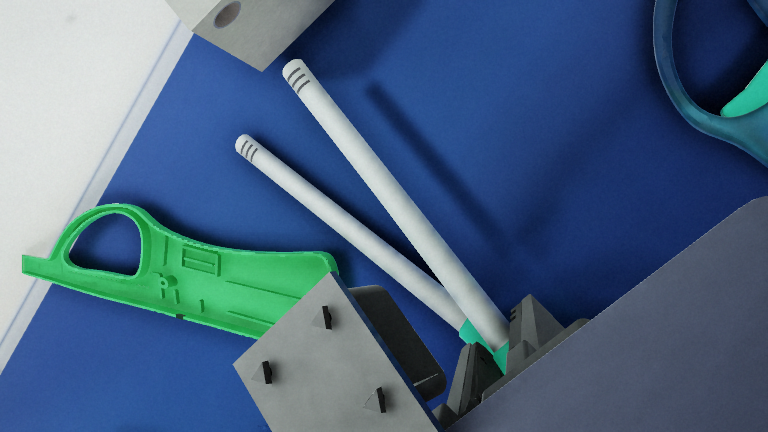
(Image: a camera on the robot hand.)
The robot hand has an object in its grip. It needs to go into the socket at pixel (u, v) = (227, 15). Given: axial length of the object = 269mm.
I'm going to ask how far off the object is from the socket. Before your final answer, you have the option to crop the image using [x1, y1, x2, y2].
[140, 0, 350, 210]
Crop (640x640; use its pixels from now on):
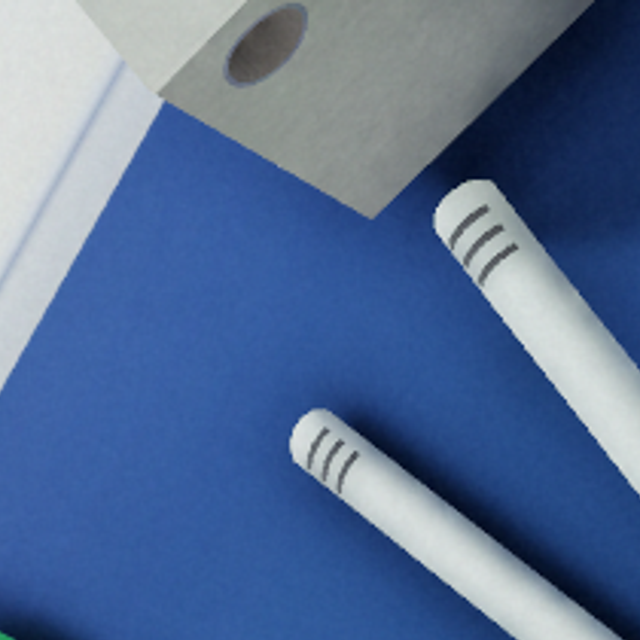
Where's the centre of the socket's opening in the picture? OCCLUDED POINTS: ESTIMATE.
(267, 46)
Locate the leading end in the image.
(458, 200)
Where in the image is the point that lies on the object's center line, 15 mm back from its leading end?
(544, 303)
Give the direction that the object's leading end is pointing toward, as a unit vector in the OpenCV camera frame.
[-0.62, -0.76, 0.21]
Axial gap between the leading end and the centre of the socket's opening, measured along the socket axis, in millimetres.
15 mm
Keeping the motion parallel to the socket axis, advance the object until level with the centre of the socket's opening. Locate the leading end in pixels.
(371, 97)
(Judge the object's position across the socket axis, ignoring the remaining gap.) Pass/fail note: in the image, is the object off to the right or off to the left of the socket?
Off to the right
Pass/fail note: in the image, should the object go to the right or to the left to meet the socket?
To the left
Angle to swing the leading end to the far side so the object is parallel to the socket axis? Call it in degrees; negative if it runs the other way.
-1
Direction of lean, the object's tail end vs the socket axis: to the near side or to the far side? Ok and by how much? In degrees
1° to the near side
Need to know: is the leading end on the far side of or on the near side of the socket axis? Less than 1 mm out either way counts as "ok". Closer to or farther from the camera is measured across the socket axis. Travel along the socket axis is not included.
Far side
